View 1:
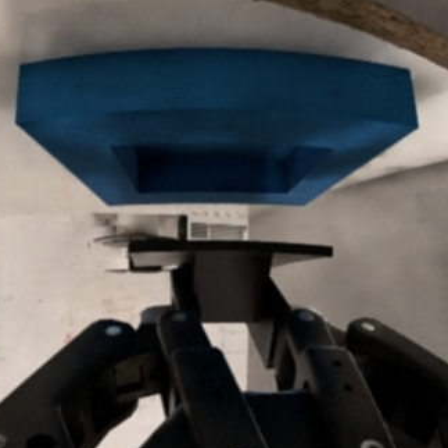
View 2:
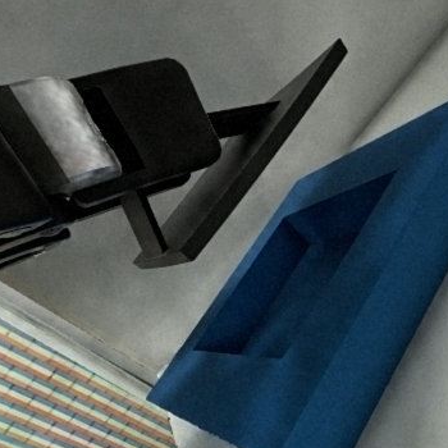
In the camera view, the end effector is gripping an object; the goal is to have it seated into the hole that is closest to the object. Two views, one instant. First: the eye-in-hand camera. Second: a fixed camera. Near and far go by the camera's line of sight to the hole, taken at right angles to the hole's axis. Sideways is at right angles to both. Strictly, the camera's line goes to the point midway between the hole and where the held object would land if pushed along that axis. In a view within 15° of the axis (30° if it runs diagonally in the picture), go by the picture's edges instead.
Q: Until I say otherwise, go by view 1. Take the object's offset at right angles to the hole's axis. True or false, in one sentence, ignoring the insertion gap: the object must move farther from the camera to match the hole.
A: False, it must not move farther from the camera.

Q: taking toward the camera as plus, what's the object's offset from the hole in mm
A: -9.3 mm

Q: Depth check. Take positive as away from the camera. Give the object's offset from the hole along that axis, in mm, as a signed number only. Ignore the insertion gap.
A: +9.3
